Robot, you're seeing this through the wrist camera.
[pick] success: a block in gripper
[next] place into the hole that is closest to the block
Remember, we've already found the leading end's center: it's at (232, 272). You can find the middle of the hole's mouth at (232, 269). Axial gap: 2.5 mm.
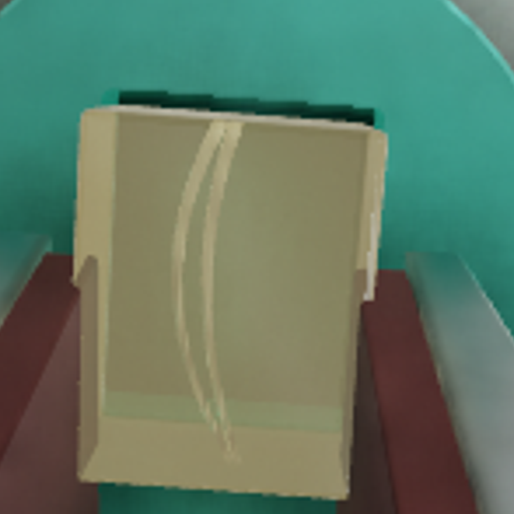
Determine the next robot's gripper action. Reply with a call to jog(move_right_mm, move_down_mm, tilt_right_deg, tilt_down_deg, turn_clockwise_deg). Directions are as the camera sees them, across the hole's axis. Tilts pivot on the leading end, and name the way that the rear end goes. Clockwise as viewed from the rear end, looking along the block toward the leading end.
jog(-0.1, 0.2, 0, 1, 0)
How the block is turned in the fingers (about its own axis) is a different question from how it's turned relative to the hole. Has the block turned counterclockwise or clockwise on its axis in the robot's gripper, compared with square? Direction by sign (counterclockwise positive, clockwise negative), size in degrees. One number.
-2
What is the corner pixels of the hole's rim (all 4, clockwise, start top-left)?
(102, 87), (385, 109), (355, 441), (87, 422)
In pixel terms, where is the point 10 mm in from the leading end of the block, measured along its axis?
(225, 298)
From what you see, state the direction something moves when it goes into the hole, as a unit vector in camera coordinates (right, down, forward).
[0.00, -0.19, 0.98]
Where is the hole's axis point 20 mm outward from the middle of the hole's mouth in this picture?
(216, 332)
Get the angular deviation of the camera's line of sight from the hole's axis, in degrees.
10
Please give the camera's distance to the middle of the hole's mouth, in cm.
8.3 cm
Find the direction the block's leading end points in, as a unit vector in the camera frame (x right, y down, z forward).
[0.00, -0.17, 0.98]
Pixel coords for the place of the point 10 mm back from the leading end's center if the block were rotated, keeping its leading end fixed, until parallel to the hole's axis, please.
(224, 301)
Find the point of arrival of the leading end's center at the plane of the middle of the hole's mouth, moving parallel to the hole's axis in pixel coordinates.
(233, 266)
